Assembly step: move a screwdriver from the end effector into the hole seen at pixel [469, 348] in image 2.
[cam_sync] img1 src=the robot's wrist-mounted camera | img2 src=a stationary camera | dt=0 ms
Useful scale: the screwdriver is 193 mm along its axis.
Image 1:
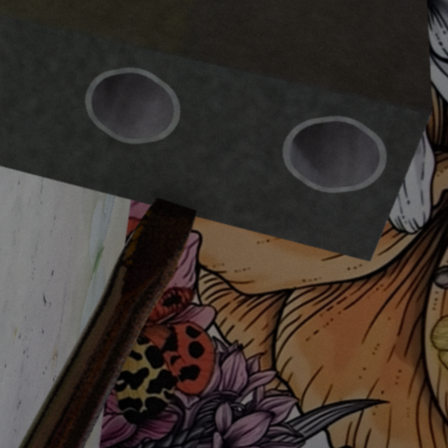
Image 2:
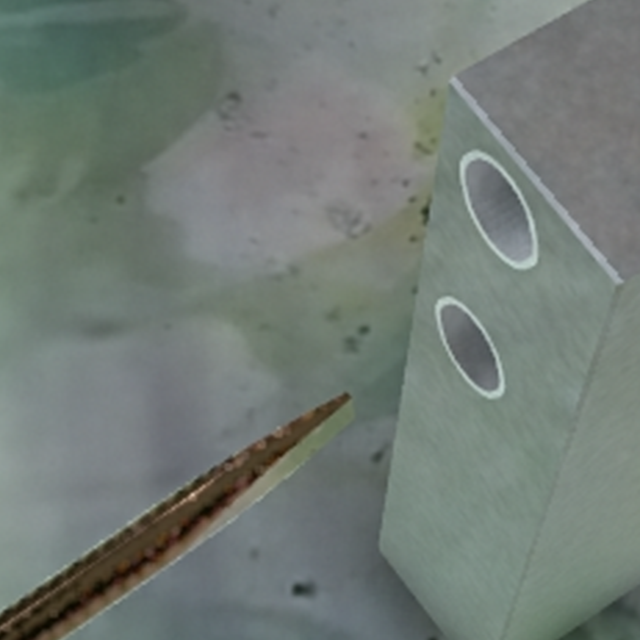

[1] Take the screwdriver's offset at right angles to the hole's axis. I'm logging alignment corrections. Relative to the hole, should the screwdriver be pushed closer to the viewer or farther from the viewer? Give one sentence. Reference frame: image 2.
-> It should be pushed farther from the viewer.

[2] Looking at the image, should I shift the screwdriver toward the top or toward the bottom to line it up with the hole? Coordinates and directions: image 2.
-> Shift it toward the bottom of the image.

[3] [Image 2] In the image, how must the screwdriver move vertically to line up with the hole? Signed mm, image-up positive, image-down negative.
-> -1 mm

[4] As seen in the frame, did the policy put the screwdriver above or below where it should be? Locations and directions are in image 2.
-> Above

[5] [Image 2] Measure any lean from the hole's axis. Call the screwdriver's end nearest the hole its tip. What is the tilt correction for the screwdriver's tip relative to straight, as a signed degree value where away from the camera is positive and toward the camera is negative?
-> +6°

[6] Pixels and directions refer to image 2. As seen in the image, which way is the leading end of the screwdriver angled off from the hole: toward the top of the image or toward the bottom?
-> top

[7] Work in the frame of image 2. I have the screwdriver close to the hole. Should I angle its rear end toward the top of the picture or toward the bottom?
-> Top
